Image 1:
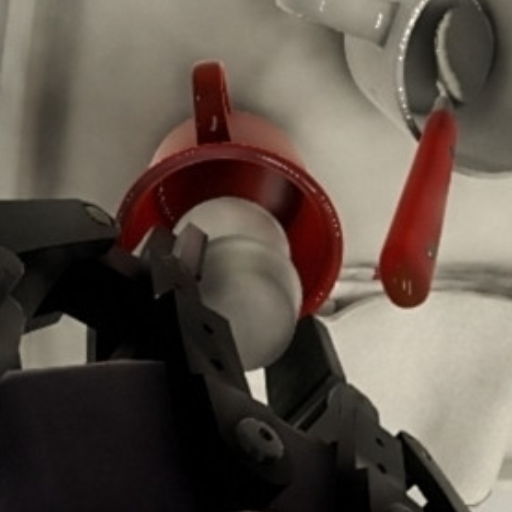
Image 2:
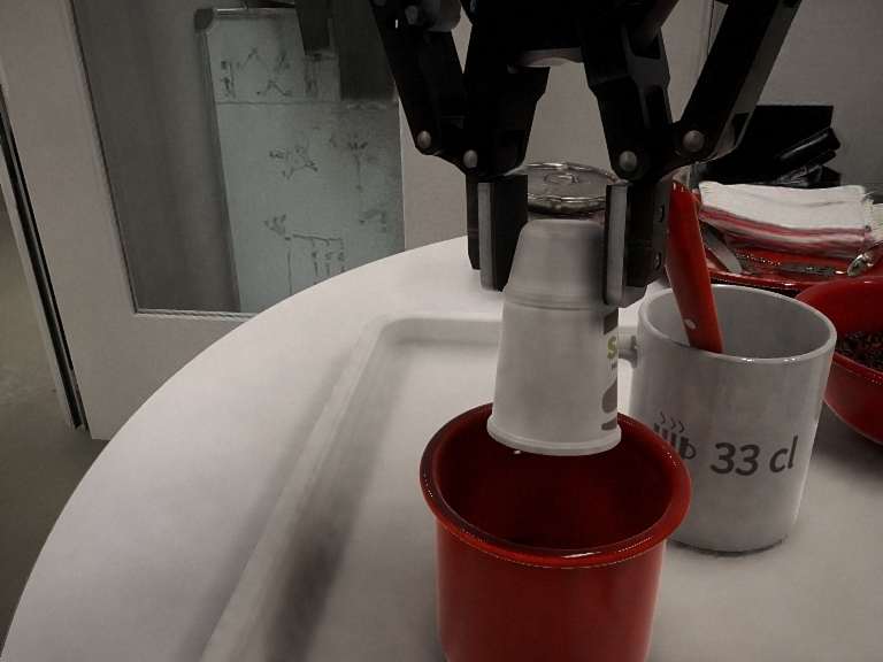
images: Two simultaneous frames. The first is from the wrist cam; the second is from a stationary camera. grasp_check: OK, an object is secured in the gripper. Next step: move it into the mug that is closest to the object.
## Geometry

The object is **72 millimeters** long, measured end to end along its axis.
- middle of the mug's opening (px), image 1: (227, 258)
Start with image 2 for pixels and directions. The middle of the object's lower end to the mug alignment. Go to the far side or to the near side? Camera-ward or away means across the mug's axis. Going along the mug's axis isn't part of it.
near side
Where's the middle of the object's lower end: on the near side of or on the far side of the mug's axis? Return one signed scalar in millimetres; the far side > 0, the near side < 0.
5.4
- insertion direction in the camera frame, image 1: [-0.05, -0.40, 0.91]
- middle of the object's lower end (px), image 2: (553, 432)
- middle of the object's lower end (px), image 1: (228, 258)
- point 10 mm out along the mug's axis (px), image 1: (227, 270)
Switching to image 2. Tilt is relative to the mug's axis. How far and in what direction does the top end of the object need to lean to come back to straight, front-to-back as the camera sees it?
14° toward the camera
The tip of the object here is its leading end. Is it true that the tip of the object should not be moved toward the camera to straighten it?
Yes
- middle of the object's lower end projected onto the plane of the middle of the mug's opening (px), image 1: (228, 245)
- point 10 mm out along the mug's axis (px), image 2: (554, 441)
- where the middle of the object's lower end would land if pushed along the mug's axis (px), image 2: (551, 456)
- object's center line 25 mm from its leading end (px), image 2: (557, 361)
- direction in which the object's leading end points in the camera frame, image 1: [-0.11, -0.18, 0.98]
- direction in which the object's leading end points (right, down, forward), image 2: [-0.02, 0.98, 0.21]
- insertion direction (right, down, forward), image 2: [0.02, 0.90, 0.43]
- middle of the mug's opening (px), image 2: (553, 466)
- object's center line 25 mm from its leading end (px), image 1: (231, 276)
